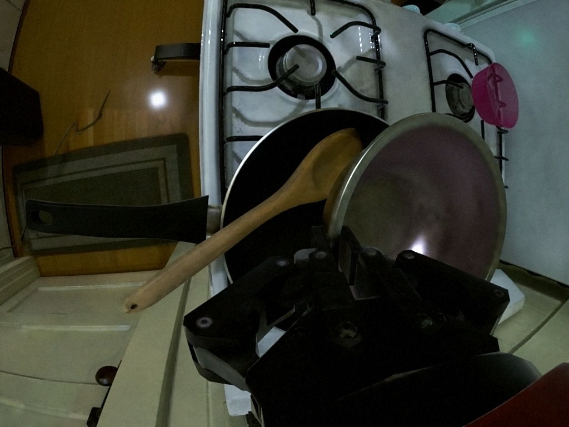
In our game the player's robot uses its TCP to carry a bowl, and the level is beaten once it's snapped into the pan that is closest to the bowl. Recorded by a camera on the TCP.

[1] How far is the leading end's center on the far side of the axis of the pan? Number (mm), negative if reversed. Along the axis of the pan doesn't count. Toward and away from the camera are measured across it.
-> 9.6
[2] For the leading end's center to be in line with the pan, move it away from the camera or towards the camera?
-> Towards
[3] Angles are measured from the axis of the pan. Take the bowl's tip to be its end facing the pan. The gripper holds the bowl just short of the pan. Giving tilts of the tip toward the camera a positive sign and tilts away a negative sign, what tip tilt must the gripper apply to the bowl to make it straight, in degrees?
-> +3°
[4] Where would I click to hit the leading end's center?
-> (379, 219)
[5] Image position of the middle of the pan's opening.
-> (347, 232)
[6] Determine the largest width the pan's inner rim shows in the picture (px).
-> 229 px
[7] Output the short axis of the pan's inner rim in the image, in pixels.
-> 203 px
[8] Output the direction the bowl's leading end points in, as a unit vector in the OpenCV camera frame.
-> [-0.20, -0.15, 0.97]
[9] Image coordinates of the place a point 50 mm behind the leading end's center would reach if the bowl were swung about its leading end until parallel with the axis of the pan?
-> (411, 230)
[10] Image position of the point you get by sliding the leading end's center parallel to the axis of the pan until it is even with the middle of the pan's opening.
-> (362, 214)
